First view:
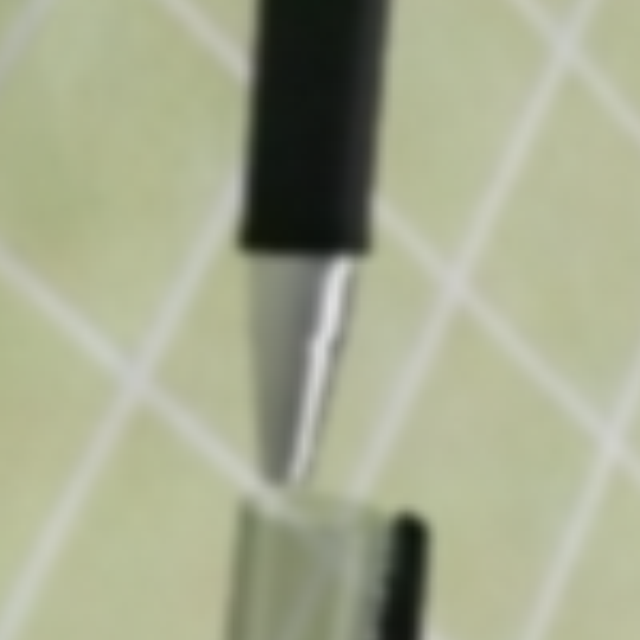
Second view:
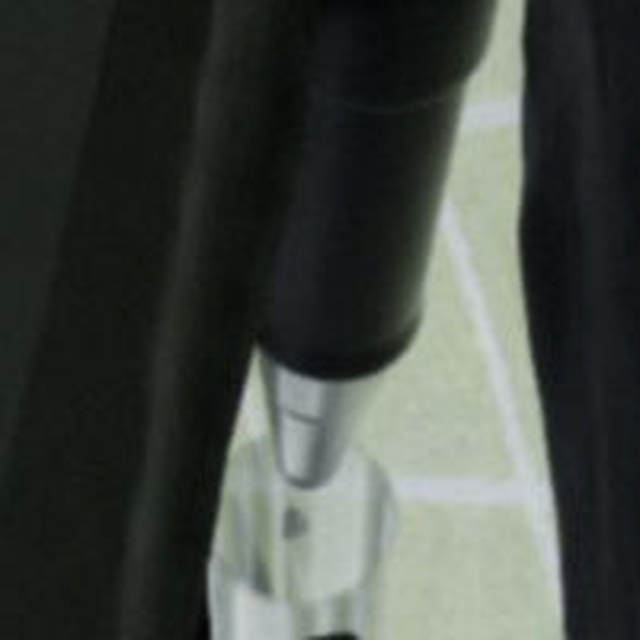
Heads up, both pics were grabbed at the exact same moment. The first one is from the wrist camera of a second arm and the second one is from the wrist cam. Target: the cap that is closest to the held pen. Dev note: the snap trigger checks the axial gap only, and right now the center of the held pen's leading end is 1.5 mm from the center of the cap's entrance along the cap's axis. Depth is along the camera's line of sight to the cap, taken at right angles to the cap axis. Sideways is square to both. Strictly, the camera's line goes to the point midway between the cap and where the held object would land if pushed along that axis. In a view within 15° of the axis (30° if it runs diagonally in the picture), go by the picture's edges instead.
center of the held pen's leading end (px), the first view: x=283, y=483
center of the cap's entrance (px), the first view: x=313, y=508
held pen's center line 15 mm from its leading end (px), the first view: x=302, y=260
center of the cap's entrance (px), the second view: x=301, y=514
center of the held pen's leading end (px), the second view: x=306, y=463
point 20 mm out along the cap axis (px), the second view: x=303, y=314
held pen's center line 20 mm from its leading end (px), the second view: x=340, y=247
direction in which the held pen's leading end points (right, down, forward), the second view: [-0.08, 0.67, 0.73]
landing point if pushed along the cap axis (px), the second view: x=306, y=477
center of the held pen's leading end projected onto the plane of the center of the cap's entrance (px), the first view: x=280, y=505

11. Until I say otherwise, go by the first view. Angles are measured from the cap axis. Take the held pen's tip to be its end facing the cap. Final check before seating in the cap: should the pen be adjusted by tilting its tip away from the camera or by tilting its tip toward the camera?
It should be adjusted by tilting its tip 3.7° away from the camera.

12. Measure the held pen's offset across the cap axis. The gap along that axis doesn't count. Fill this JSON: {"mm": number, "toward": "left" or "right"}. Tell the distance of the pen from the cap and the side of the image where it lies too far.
{"mm": 2.1, "toward": "left"}

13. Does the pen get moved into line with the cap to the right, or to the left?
right
